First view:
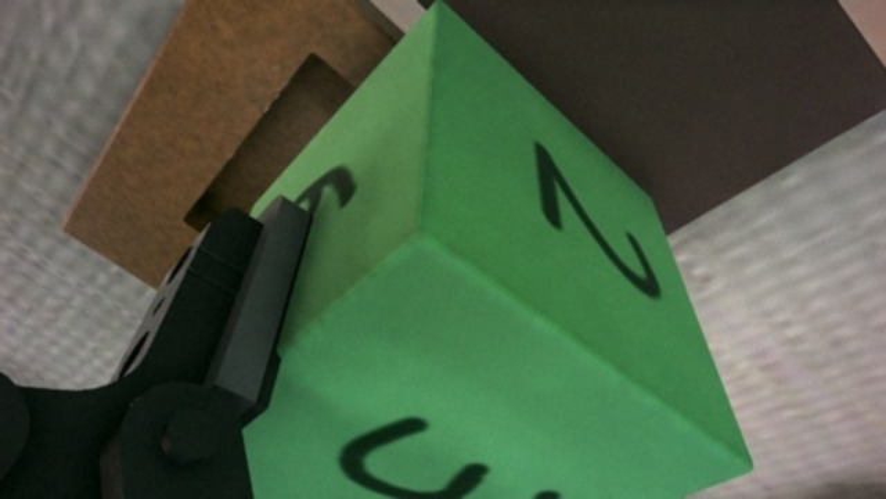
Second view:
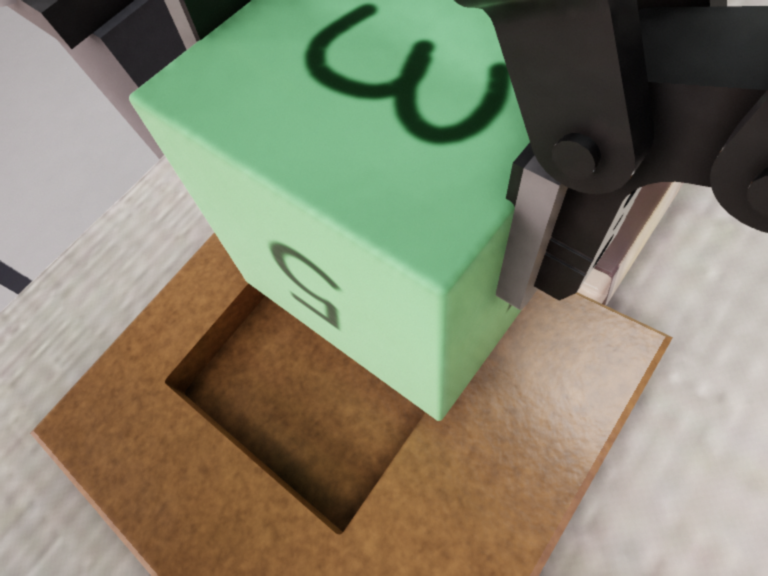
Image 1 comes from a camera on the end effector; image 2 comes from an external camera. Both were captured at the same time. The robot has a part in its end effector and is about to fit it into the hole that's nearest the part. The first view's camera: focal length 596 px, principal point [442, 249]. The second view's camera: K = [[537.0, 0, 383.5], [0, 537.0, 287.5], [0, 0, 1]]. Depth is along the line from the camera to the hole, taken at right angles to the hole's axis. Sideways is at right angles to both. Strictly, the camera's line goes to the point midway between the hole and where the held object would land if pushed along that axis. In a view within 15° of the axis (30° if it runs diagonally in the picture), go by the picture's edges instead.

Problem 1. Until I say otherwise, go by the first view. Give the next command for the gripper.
Tilt the part's back end 8° left, pivoting on its leading end. Move the part 20.8 mm left and 26.7 mm away from the camera. Then guide it straight in.
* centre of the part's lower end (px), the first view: [449, 201]
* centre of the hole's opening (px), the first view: [349, 230]
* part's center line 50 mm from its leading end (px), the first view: [444, 381]
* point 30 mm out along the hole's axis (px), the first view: [312, 310]
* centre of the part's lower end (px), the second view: [410, 257]
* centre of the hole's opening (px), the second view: [323, 346]
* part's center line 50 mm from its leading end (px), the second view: [399, 123]
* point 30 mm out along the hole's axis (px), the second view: [281, 296]
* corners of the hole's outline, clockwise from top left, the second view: [311, 210], [497, 307], [339, 536], [163, 381]
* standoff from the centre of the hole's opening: 8.0 mm
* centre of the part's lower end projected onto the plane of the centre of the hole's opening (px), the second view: [415, 271]
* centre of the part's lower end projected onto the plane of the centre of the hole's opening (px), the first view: [454, 182]
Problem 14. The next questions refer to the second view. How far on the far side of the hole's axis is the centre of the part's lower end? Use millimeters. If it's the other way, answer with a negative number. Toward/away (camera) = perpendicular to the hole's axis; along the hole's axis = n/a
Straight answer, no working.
6.5
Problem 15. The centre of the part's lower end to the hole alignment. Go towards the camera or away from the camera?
towards
